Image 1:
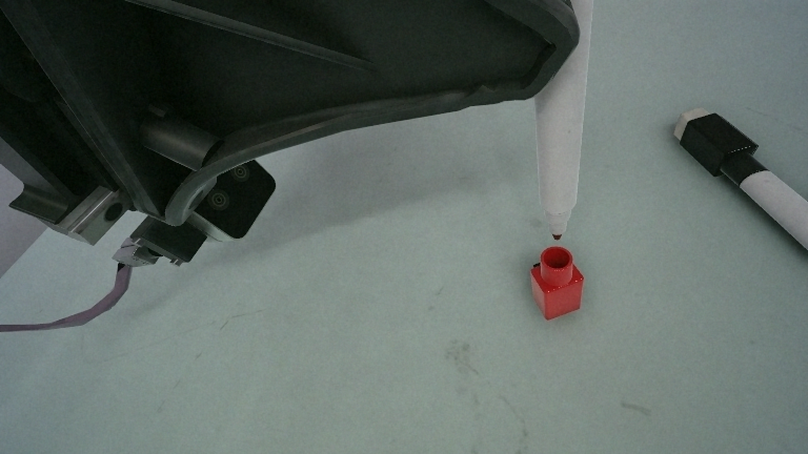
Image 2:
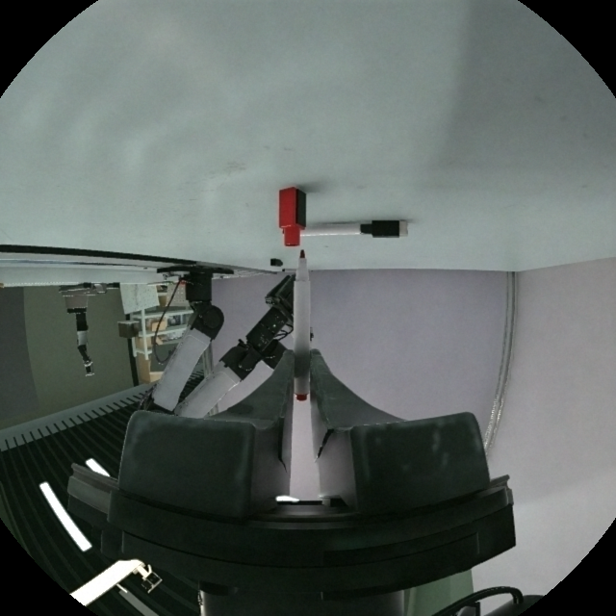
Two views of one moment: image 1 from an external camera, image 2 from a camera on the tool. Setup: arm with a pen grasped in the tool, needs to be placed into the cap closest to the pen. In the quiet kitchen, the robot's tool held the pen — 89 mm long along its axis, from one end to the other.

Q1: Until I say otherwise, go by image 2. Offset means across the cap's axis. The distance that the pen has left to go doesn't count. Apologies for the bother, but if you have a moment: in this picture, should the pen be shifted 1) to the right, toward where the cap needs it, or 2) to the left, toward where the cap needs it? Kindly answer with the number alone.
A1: 2
